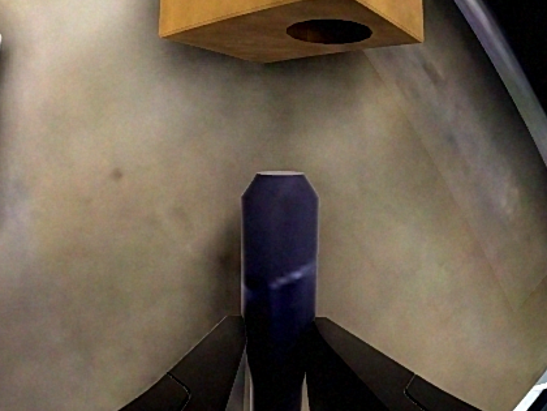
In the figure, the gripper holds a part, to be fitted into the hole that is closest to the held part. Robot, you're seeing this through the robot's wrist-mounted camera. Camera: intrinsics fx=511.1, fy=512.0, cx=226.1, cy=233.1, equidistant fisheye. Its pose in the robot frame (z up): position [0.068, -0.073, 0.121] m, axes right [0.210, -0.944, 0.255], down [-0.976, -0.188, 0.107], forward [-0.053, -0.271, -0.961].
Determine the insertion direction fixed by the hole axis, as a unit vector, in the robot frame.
[0.98, 0.19, 0.00]

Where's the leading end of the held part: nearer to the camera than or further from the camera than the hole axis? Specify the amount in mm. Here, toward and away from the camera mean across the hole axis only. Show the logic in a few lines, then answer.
Leading end at [280, 172], hole at [329, 32]
Gap along the axis ≈ 27.8 mm
Pushed straight in, it lands at [283, 37]
Its miss has a component of 6.4 px further from the camera
Scale that way ≈ 1.4 px/mm
Offset = 6.4 / 1.4 = 4.6 mm
Final answer: Further, 4.6 mm

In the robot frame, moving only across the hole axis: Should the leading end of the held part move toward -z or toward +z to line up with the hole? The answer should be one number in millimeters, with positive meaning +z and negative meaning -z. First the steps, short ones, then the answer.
Move to the right ≈ 9.1 mm, along [0.17, -0.90, 0.40]
Move further from the camera ≈ -4.6 mm, along [0.07, -0.39, -0.92]
z: 9.1 × 0.4 + -4.6 × -0.92 = 7.9 mm
Final answer: 7.9

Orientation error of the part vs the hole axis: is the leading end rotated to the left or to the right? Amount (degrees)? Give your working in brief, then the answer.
Leading end at [280, 172]
50 mm back along its center line: [275, 396]
If it were straight, that would be at [270, 407]
The difference has a component of 4.0 px to the right
At about 4.49 px/mm, that's 4.0 / 4.49 = 0.9 mm
Its tail end leans asin(0.9 / 50) = 1° that way, so its leading end points to the left
Final answer: Left, 1 deg

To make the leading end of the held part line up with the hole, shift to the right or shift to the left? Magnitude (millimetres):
Right, 9.1 mm

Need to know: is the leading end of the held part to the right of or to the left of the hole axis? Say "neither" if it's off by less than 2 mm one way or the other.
Left

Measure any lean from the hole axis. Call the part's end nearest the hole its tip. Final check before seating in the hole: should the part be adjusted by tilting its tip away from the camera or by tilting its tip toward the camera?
It should be adjusted by tilting its tip 6° away from the camera.

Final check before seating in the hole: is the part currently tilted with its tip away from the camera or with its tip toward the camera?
It is tilted with its tip 6° toward the camera.
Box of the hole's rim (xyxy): [286, 19, 372, 43]
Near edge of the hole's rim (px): [331, 18]
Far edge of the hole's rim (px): [327, 44]
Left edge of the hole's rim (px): [285, 31]
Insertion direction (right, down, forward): [0.03, -0.99, -0.10]
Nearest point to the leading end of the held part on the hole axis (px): [327, 174]
